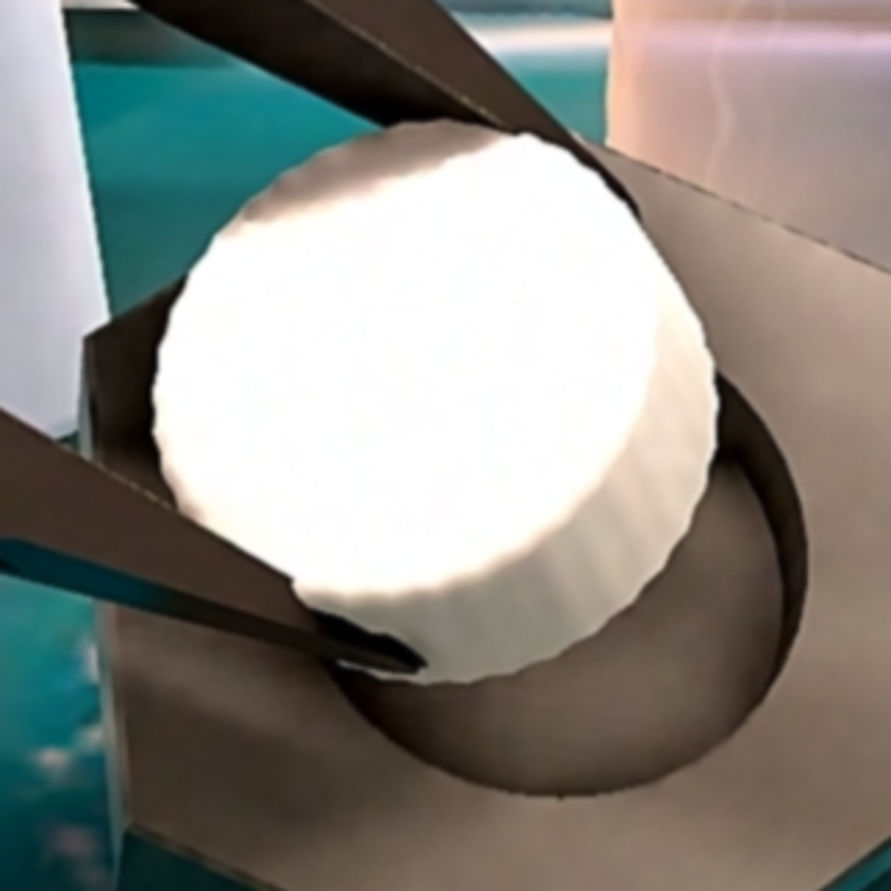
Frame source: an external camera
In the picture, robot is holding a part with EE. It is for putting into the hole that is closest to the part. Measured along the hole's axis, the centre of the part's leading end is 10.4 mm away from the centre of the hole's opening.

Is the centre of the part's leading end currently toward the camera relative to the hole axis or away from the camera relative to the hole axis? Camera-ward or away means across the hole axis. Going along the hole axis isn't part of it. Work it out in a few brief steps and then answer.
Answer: Leading end at (470, 441), hole at (548, 540)
Gap along the axis ≈ 10.4 mm
Pushed straight in, it lands at (452, 494)
Its miss has a component of 8.6 px away from the camera
Scale that way ≈ 12.54 px/mm
Offset = 8.6 / 12.54 = 0.7 mm
So: Away
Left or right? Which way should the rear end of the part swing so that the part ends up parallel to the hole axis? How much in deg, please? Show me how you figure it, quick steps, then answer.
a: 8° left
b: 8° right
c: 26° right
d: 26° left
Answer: Leading end at (470, 441)
10 mm back along its center line: (421, 382)
If it were straight, that would be at (489, 385)
The difference has a component of 64.8 px left
At about 14.58 px/mm, that's 64.8 / 14.58 = 4.4 mm
Its rear end leans asin(4.4 / 10) = 26° that way, so its leading end points right
So: c
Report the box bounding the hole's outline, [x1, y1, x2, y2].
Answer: [283, 299, 807, 798]
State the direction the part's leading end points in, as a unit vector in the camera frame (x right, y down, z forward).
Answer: [0.32, 0.45, 0.84]
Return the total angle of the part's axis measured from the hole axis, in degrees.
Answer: 27°
